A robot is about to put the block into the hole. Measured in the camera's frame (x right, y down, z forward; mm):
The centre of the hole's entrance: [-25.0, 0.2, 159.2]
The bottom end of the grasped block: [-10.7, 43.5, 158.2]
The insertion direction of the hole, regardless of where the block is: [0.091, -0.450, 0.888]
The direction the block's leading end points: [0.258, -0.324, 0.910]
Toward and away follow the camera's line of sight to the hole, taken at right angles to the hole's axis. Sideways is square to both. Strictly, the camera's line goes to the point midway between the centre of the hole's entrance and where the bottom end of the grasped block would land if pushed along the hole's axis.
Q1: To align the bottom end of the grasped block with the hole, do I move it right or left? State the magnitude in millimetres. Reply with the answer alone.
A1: Left, 27 mm

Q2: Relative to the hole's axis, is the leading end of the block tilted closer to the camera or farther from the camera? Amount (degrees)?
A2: Farther, 3.7 degrees

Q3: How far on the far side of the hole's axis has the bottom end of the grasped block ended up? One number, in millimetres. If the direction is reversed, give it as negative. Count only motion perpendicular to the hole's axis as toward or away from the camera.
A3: 31

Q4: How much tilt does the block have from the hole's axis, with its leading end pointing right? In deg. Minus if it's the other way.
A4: 11.5
